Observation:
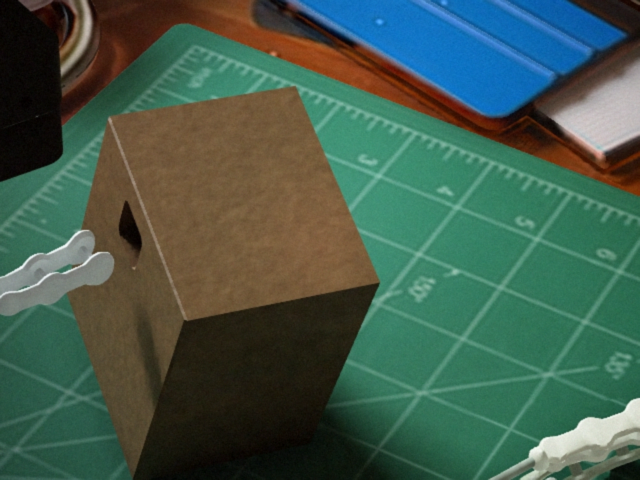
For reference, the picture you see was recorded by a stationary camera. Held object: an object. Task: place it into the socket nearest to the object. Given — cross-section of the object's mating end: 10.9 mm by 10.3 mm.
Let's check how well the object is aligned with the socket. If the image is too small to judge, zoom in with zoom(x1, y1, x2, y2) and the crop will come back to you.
zoom(0, 130, 200, 330)
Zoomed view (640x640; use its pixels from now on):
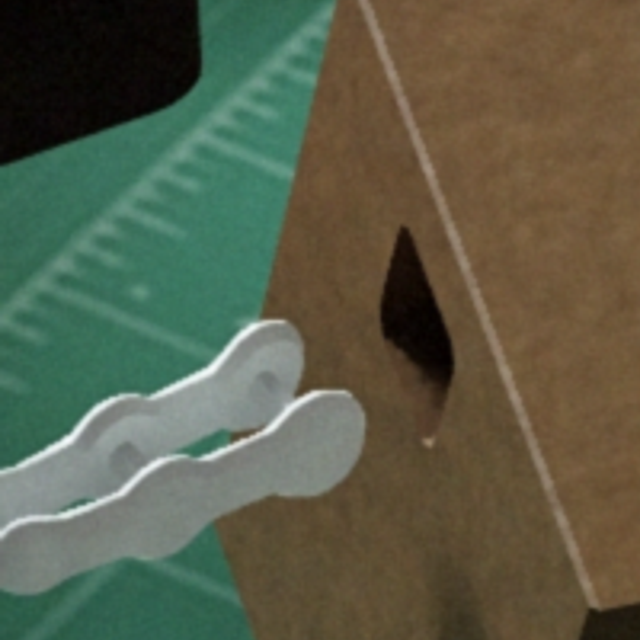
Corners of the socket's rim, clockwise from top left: (403, 213), (457, 358), (428, 461), (375, 318)
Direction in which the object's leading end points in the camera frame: [0.80, -0.35, 0.49]
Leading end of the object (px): (332, 391)
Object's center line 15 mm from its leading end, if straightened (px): (135, 428)
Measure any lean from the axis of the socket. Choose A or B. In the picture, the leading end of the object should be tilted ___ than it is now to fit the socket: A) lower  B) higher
A
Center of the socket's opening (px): (415, 338)
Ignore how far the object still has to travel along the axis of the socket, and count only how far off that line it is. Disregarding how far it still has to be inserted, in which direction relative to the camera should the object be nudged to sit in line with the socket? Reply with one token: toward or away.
toward
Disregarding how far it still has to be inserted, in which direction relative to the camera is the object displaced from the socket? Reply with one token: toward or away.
away
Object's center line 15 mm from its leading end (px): (156, 465)
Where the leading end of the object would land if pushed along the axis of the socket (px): (399, 378)
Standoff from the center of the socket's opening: 5 mm
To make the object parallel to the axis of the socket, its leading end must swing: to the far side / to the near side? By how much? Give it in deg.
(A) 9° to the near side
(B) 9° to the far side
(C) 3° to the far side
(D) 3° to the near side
A
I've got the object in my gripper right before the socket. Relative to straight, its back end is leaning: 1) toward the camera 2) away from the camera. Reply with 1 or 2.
1
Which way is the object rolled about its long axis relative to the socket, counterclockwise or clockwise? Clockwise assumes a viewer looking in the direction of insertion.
Counterclockwise
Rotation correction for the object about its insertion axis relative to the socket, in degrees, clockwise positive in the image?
+11
